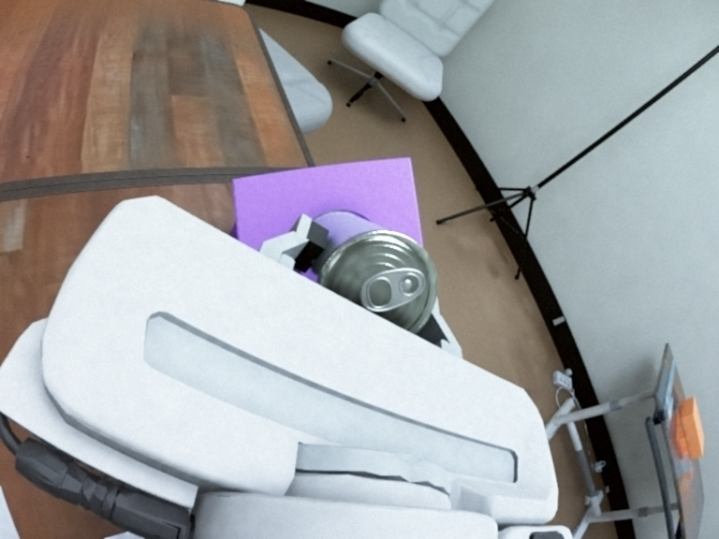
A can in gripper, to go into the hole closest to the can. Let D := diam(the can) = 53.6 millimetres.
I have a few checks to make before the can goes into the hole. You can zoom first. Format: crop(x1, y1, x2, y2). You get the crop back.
crop(260, 190, 450, 380)
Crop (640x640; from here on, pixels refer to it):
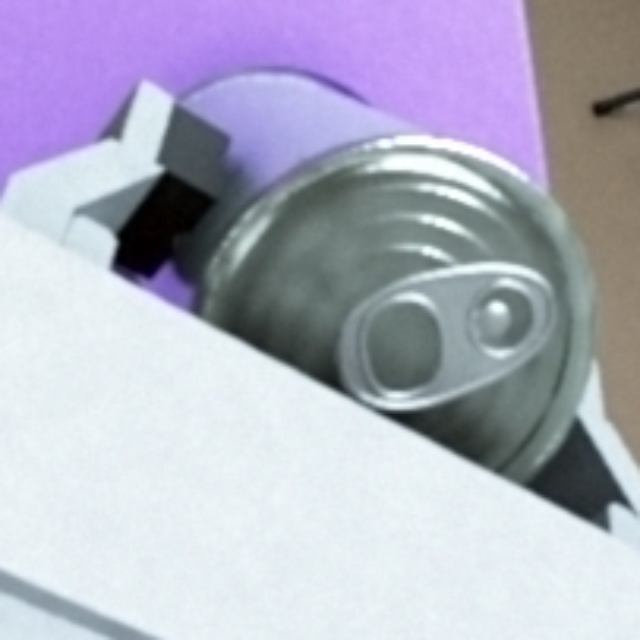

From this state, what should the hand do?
Tilt the can's back end 11° to the left and 13° toward the top of the picture, pivoting on its leading end. Move the can 2 mm to the right. Then push it straight in.

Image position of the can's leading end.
x=259, y=208

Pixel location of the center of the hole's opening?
x=271, y=214

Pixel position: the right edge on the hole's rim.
x=419, y=215

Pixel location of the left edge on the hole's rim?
x=121, y=214

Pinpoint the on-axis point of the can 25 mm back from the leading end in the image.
x=288, y=238

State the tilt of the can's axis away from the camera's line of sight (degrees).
16°

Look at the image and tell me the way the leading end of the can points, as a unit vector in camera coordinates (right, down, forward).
[-0.26, -0.25, 0.93]

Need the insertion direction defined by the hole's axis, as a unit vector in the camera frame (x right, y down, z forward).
[-0.07, -0.02, 1.00]

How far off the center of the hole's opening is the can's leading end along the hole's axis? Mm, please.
Unclear when looking along the axis: roughly 3 to 28 mm. A look from the side would help.

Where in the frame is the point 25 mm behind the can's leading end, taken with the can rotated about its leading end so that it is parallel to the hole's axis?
x=260, y=203

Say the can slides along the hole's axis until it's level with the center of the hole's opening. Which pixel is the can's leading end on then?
x=258, y=209
